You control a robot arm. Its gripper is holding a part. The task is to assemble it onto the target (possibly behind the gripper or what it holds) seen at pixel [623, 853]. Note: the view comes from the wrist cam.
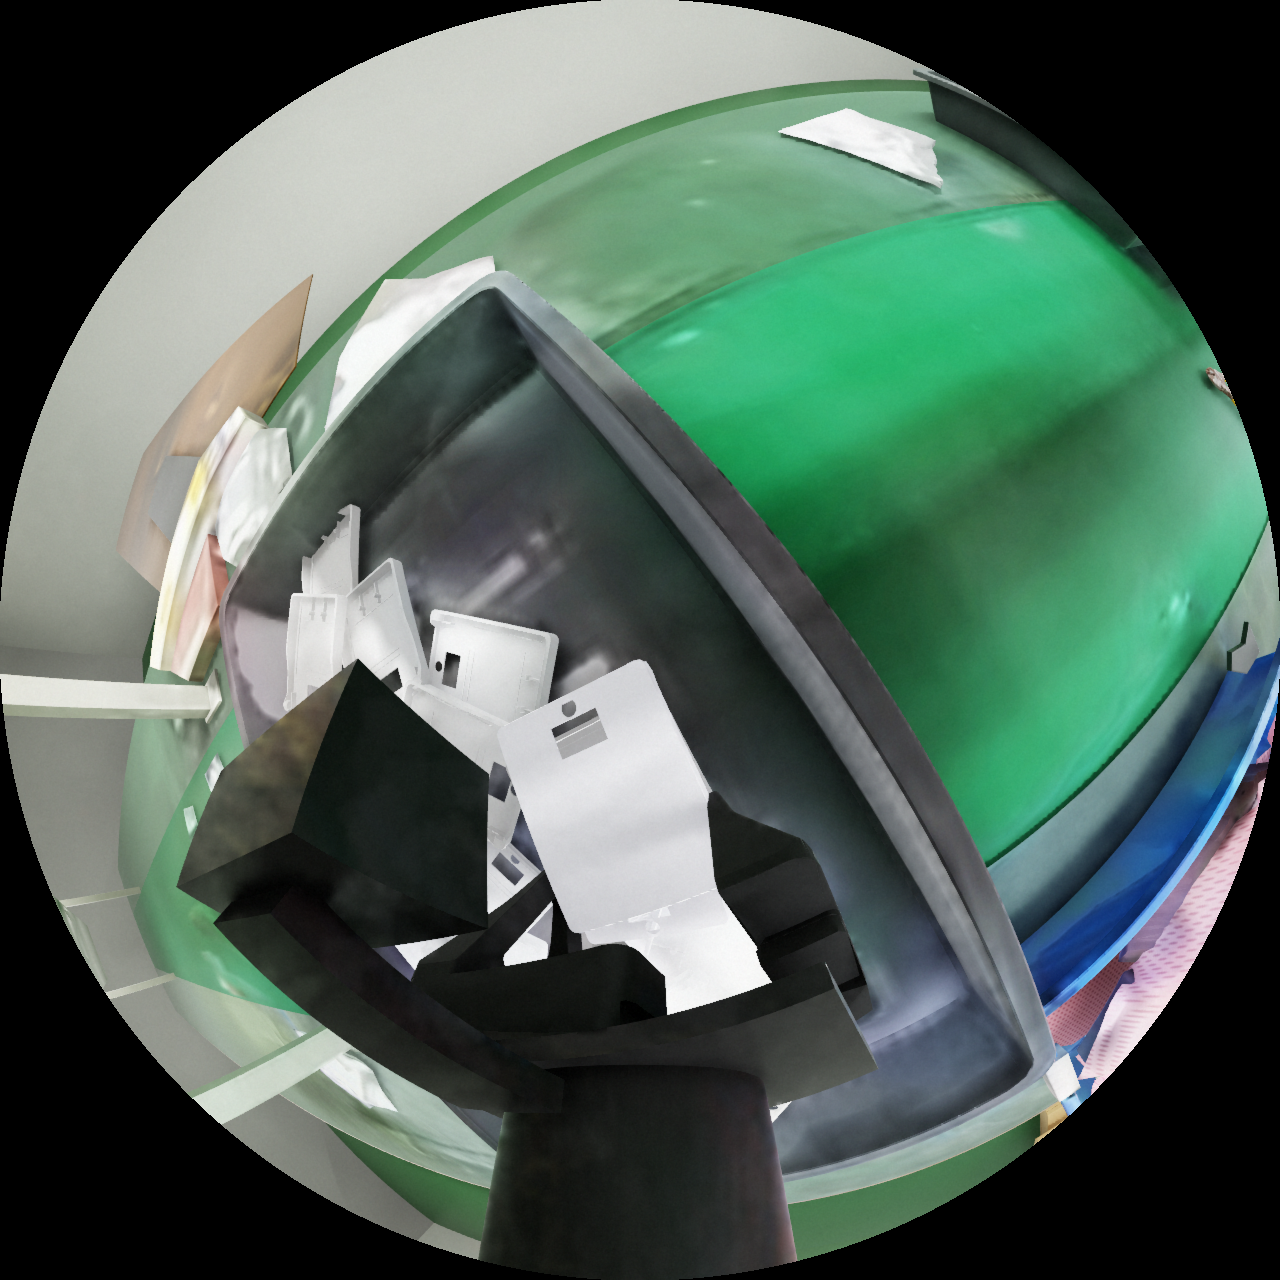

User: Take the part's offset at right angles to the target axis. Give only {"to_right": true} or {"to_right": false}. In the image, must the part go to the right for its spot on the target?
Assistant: {"to_right": false}
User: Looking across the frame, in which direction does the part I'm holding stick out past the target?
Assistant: To the right.
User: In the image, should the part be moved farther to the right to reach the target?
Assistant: No
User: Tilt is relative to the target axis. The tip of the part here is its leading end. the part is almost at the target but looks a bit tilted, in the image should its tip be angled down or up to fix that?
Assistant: its tip should be angled up.
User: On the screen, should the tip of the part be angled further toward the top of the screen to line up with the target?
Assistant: Yes
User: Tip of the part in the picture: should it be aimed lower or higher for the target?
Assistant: higher
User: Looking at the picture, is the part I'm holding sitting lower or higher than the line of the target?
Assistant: higher
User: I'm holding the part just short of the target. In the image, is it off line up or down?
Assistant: up
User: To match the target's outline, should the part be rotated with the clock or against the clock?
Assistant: with
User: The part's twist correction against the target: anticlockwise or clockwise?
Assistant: The twist correction is clockwise.
